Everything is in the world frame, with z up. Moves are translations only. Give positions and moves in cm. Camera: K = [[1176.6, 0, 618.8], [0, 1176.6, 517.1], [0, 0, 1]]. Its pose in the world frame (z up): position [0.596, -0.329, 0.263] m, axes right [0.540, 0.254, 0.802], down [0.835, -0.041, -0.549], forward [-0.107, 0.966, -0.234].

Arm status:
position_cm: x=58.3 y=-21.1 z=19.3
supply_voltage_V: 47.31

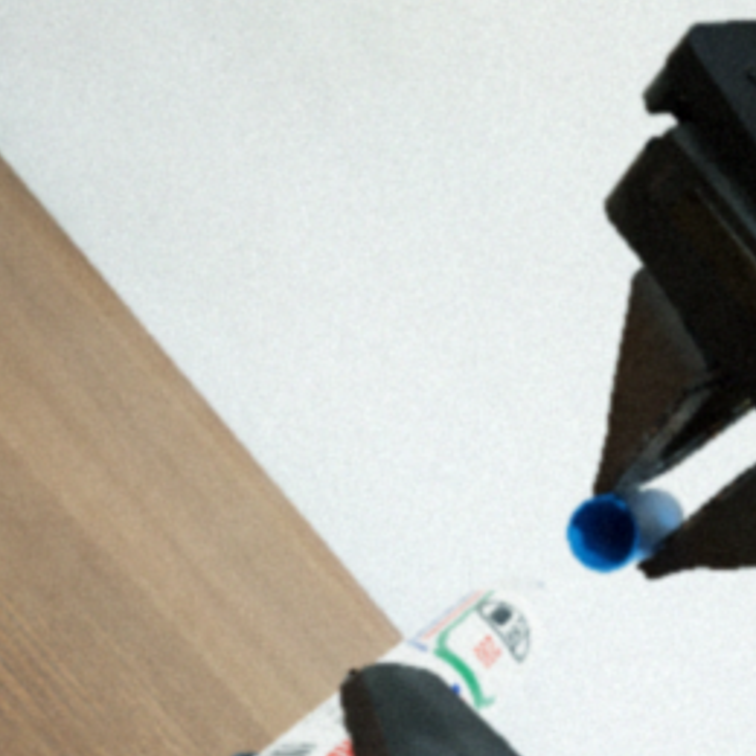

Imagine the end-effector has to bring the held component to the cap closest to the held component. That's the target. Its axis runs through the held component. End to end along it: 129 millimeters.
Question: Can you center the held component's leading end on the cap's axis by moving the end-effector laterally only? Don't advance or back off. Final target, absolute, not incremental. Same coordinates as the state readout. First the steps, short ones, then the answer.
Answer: Now at x=58.3 y=-21.1 z=19.3
Move by x=-0.4 y=0.0 z=0.7
x: 58.3 - 0.4 = 57.9
y: -21.1 + 0.0 = -21.1
z: 19.3 + 0.7 = 20.0
Answer: x=57.9 y=-21.1 z=20.0
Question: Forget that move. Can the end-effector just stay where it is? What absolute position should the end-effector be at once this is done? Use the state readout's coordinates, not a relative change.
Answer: x=58.3 y=-21.1 z=19.3
